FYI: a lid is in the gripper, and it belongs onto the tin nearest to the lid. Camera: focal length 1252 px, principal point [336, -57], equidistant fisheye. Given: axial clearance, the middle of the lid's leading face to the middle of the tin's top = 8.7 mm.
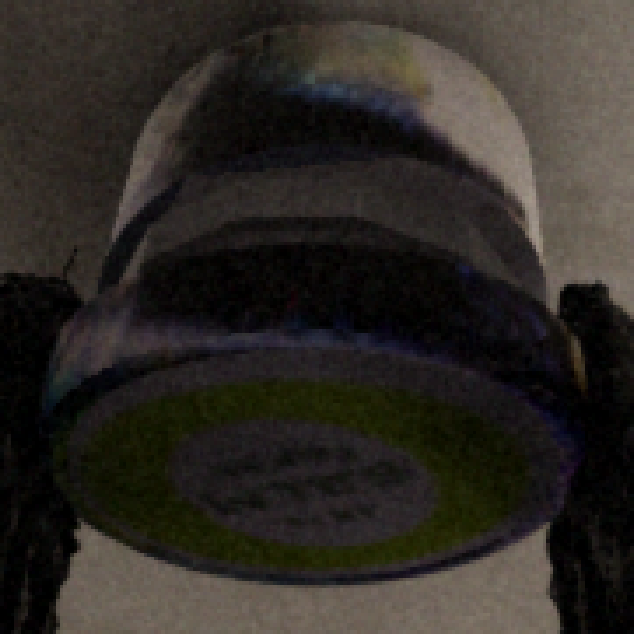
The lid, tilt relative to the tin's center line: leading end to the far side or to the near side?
Near side

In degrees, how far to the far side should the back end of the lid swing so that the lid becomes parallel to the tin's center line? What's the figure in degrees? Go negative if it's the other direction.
-9

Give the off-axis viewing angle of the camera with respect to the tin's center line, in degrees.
49°

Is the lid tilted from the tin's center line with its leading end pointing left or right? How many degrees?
Left, 1°

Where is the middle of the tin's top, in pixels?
[315, 370]

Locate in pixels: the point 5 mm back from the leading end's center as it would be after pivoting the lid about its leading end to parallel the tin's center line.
[308, 458]

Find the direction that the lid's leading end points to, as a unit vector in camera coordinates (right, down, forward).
[0.02, -0.62, 0.79]

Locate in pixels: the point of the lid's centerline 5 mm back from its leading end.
[309, 463]

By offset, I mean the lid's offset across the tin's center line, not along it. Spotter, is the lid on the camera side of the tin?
Yes

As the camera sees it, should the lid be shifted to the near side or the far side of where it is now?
the far side

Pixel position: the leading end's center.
[311, 406]

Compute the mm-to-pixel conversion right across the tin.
12.0

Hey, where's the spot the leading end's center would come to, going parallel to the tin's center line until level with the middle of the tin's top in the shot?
[317, 323]

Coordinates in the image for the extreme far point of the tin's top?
[306, 491]

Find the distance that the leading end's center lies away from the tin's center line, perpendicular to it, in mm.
5.8 mm
